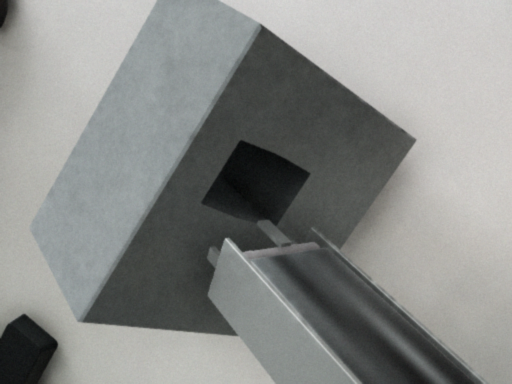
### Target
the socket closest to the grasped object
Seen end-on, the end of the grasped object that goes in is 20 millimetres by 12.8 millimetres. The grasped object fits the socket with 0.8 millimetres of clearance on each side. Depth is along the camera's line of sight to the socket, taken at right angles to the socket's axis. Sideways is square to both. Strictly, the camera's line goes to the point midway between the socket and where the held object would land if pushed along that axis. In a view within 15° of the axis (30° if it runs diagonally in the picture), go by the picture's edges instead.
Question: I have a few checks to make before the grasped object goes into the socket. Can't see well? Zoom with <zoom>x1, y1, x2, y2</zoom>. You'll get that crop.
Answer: <zoom>60, 70, 360, 370</zoom>
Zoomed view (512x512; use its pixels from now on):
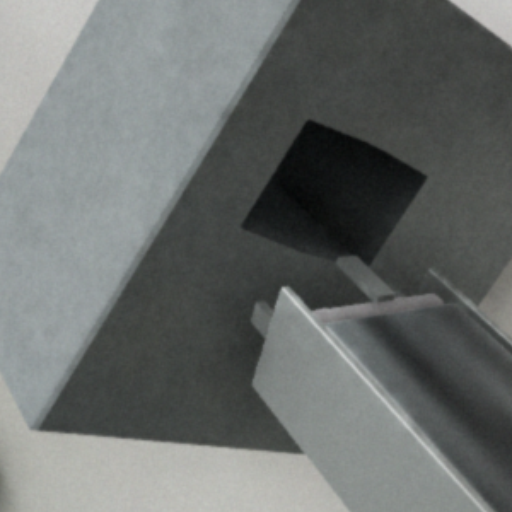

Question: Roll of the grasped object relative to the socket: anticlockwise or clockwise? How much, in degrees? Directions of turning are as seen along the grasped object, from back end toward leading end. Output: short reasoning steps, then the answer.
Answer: Across its leading end, its midline runs from [308, 349] to [341, 251]
Matched to the socket, that would run from [292, 349] to [357, 252]
So it's rolled about 21° anticlockwise
Answer: Anticlockwise, 21°
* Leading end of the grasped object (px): [324, 301]
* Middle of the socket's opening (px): [339, 200]
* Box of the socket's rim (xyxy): [237, 114, 430, 272]
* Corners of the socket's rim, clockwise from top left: [310, 114], [430, 173], [364, 272], [237, 231]
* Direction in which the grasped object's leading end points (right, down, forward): [-0.55, -0.51, 0.66]

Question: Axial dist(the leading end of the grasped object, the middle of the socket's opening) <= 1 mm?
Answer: No
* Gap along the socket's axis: 7.5 mm
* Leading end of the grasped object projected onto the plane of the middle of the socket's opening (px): [288, 262]
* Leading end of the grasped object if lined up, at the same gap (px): [379, 236]
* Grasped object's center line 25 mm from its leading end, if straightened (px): [478, 463]
